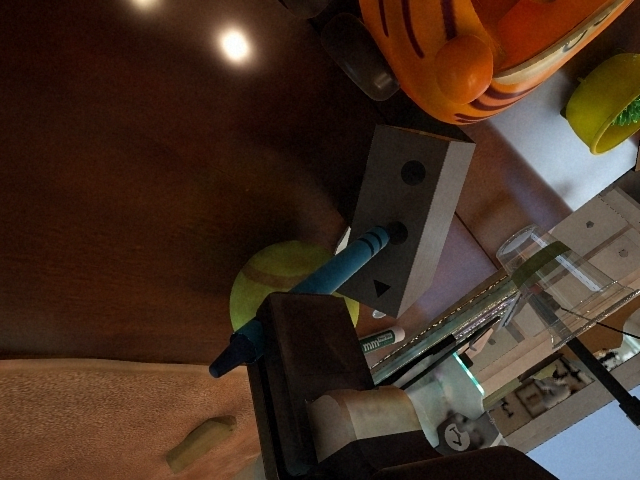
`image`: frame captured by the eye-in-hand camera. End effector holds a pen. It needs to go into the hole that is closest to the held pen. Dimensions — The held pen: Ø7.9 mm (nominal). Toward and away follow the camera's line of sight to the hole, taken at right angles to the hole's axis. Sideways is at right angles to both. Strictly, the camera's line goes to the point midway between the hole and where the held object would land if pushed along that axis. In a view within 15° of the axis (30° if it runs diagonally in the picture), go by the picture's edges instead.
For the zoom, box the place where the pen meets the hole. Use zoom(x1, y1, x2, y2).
zoom(330, 210, 430, 310)
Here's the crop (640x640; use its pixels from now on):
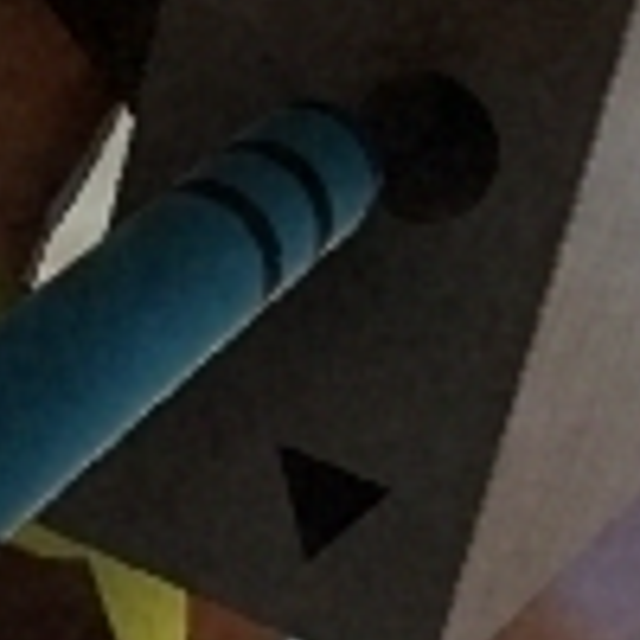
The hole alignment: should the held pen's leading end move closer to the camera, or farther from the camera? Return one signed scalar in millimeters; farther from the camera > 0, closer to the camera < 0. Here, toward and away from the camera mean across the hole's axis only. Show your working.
Leading end at (320, 161), hole at (423, 148)
Gap along the axis ≈ 3.5 mm
Pushed straight in, it lands at (343, 151)
Its miss has a component of 73.6 px farther from the camera
Scale that way ≈ 16.61 px/mm
Offset = 73.6 / 16.61 = 4.4 mm
Answer: -4.4
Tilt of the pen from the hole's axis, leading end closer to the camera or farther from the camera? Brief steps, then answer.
If it were straight, the pen would be seen about 24° from end-on
It's seen about 32° from end-on
Its back end leans 32 - 24 = 8° farther from the camera, so its leading end points closer to the camera
Answer: Closer
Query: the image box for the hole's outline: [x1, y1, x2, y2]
[350, 71, 498, 224]
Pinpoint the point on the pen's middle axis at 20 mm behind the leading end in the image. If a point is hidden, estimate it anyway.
(154, 298)
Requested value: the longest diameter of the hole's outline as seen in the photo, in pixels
156
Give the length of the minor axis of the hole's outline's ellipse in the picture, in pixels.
145
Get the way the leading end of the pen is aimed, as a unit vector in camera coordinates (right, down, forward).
[0.52, -0.35, 0.78]
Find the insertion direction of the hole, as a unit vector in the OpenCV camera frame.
[0.50, -0.17, 0.85]
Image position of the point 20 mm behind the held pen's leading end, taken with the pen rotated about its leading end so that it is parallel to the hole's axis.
(166, 228)
